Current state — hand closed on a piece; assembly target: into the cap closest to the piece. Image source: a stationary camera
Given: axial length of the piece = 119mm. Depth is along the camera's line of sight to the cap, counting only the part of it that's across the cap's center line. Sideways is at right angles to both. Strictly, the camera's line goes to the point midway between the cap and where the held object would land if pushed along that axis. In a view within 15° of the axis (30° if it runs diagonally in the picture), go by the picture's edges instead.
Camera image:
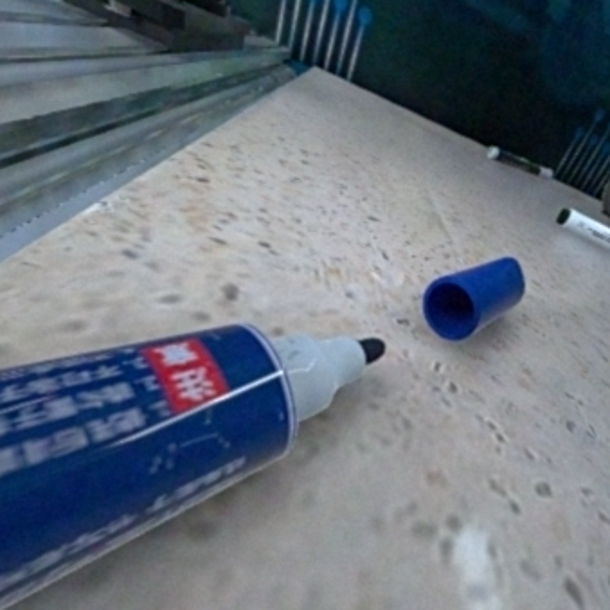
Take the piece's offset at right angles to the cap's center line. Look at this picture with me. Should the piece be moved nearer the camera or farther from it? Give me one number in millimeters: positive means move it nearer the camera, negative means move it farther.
+2 mm

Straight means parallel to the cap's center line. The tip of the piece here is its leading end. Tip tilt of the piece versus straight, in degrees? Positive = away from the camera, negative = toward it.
-3°

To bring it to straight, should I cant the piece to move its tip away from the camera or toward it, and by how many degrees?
Tip away from the camera, 3°

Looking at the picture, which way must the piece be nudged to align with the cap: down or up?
Up

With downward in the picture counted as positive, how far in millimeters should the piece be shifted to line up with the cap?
-1 mm

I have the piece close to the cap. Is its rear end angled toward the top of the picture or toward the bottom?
Top

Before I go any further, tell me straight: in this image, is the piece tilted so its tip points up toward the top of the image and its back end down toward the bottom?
No

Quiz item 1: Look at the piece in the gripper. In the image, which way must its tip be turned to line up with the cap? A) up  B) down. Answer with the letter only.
A
